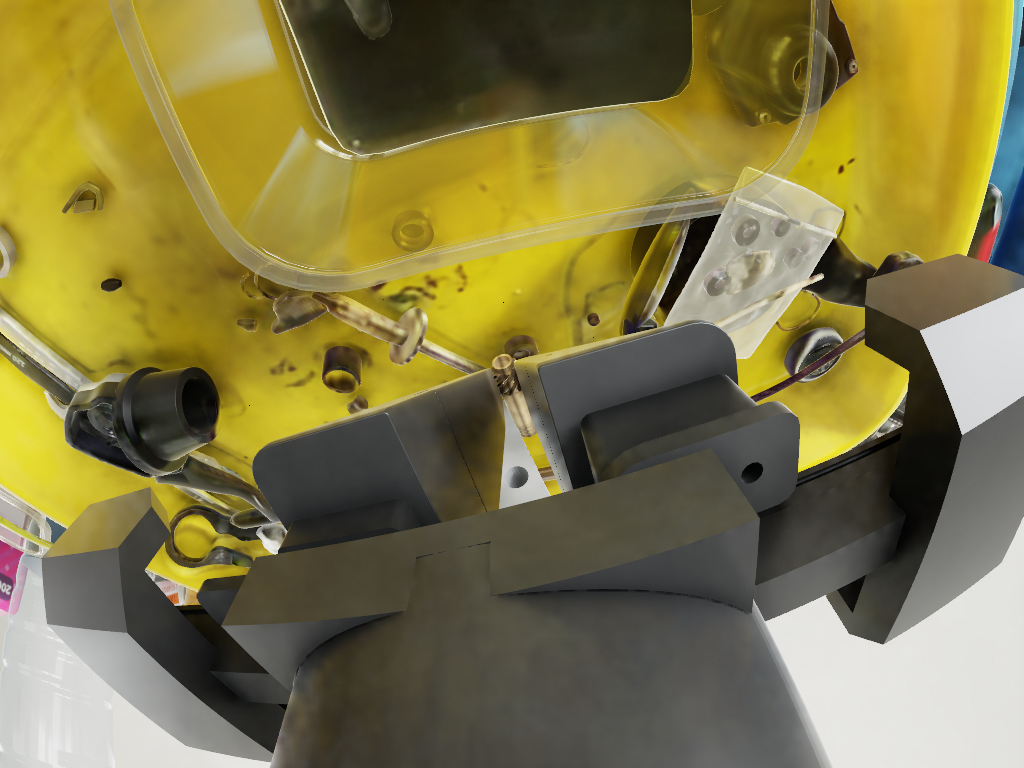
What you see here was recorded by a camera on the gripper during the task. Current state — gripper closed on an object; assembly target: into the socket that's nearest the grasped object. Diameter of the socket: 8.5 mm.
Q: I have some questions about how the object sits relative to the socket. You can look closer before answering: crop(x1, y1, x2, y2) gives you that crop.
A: crop(450, 330, 610, 490)
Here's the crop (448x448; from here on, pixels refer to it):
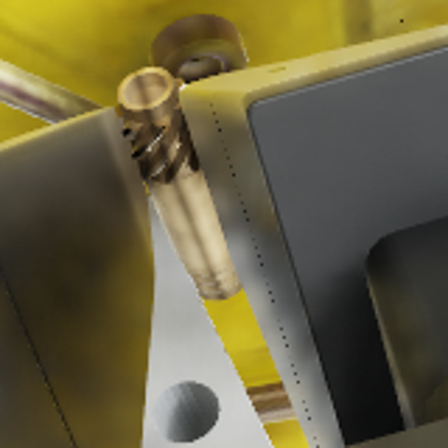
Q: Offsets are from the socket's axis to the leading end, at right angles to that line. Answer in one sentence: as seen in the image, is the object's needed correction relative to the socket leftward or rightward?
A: Its needed correction is leftward.
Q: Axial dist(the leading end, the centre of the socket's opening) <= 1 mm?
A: No
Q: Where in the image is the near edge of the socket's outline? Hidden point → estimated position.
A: [197, 440]
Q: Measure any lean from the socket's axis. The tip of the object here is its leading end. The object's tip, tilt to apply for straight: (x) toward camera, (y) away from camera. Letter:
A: y
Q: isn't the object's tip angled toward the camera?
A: yes
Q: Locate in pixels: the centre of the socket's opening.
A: [185, 412]
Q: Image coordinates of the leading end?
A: [220, 277]
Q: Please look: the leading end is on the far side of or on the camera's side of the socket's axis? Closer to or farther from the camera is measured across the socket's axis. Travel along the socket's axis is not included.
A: Far side
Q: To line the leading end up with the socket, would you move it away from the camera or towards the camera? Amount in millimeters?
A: 8.7 mm towards
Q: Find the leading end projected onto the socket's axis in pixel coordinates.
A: [164, 369]
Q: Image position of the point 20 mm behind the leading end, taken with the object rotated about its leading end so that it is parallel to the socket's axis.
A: [181, 178]
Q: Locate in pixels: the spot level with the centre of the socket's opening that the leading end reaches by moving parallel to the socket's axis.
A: [237, 324]
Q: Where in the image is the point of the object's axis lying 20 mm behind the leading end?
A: [177, 170]
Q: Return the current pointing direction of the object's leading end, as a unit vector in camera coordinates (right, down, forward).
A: [0.25, 0.65, 0.71]
